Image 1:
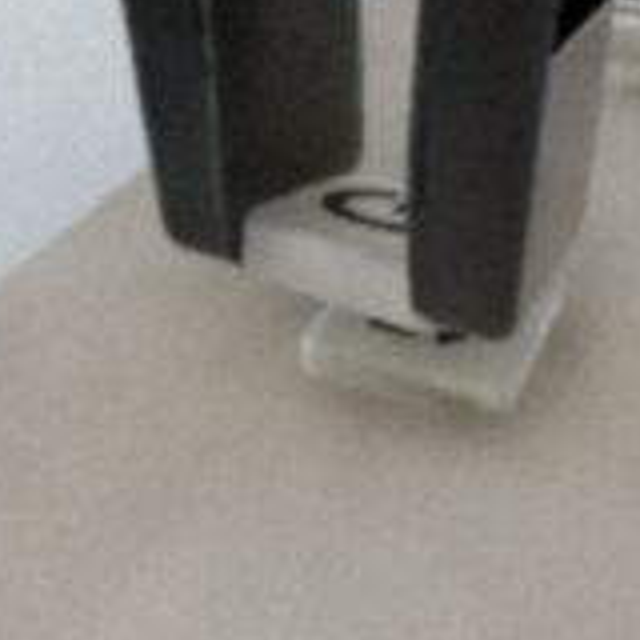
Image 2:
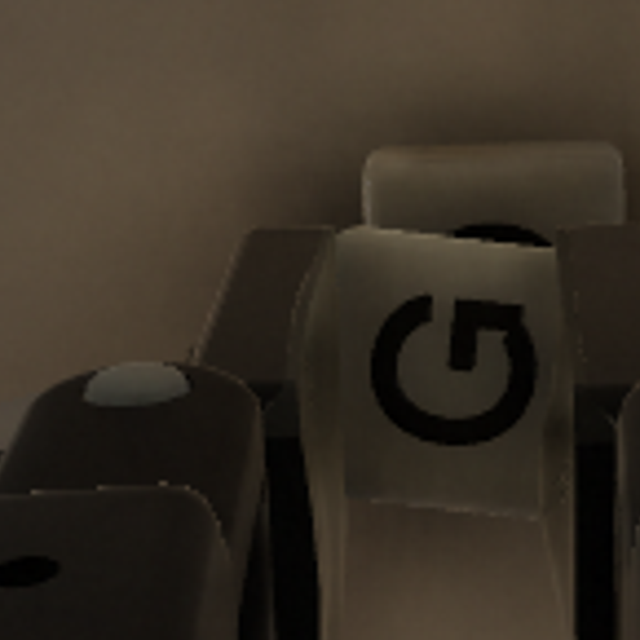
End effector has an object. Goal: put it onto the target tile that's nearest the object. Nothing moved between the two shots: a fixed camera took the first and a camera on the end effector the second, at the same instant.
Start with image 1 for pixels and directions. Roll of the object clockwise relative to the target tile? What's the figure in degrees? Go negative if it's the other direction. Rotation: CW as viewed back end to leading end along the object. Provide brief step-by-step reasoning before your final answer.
Across its leading end, its midline runs from [291, 238] to [483, 303]
Matched to the target tile, that would run from [282, 242] to [490, 298]
So it's rolled about 8° clockwise
=> 8
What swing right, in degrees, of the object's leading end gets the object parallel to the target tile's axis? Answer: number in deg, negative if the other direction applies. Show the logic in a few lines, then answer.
Leading end at [383, 269]
10 mm back along its center line: [396, 152]
If it were straight, that would be at [375, 165]
The difference has a component of 21.1 px right
At about 12.81 px/mm, that's 21.1 / 12.81 = 1.6 mm
Its back end leans asin(1.6 / 10) = 9° that way, so its leading end points left
=> 9
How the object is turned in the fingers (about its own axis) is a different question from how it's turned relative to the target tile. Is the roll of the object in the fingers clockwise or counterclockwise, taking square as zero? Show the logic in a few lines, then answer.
Across its leading end, its midline runs from [291, 238] to [483, 303]
Square in the fingers, that would run from [283, 242] to [489, 298]
So it's rolled about 8° clockwise
=> clockwise
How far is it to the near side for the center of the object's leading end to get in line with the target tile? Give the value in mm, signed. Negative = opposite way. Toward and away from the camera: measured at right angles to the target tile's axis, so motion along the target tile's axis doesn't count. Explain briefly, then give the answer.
Image 1: leading end at [383, 269], target tile at [438, 301]
Image 2: leading end at [455, 371], target tile at [495, 284]
Let g be the gap along the axis, d the offset away from image 1's camera, and s the offset to the right in image 1
s ≈ -4.6 mm
In image 1 it looks 2.8 mm out along the axis: 0.78 g + 0.62 d + 0.02 s = 2.8
In image 2 it looks 6.4 mm out along the axis: 0.36 g - 0.81 d - 0.46 s = 6.4
Solving: g = 5.8 mm, d = -2.7 mm
=> -2.7
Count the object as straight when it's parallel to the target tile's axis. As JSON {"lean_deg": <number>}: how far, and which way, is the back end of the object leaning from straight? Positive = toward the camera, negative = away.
{"lean_deg": -16}
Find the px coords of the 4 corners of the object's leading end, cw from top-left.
[214, 263], [354, 219], [532, 275], [422, 337]
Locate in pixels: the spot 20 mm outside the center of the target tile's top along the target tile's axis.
[432, 98]
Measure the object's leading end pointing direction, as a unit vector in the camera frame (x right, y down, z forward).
[-0.17, 0.90, 0.41]
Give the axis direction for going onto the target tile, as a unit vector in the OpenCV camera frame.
[-0.04, 0.74, 0.67]
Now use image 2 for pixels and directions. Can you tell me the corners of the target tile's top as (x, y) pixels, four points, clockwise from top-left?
[358, 162], [625, 155], [626, 399], [373, 405]
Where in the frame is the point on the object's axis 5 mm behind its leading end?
[454, 377]
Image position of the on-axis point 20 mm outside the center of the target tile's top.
[491, 394]
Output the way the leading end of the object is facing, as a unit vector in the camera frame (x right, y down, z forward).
[0.00, -0.14, 0.99]
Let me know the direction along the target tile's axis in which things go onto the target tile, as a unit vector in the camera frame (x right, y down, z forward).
[0.02, -0.45, 0.89]
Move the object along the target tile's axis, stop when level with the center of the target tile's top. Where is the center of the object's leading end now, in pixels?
[457, 340]
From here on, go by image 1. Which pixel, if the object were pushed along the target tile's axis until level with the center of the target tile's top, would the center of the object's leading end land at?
[387, 322]
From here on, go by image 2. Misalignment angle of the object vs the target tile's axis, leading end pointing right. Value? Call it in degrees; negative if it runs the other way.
0
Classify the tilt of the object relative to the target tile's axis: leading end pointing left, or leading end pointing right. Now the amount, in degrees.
0°
